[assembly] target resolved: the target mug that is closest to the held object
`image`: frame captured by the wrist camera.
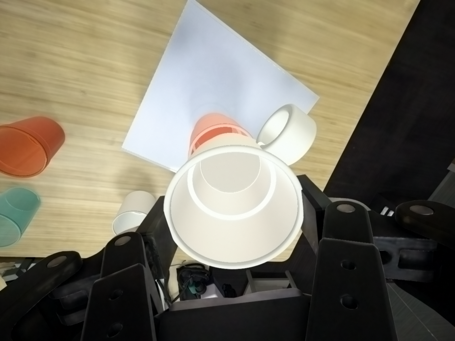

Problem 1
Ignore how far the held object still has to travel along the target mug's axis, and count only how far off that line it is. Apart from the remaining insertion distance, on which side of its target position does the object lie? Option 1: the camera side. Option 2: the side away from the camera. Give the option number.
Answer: 1

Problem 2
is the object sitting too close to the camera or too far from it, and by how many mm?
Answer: too close to the camera, 12.5 mm

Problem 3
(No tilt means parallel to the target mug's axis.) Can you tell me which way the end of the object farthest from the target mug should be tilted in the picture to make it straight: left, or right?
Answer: Right

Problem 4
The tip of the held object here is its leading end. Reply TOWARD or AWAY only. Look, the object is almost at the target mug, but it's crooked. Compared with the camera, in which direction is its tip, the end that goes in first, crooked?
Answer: AWAY

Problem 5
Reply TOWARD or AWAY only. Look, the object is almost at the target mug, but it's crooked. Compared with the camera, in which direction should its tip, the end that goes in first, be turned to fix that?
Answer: TOWARD
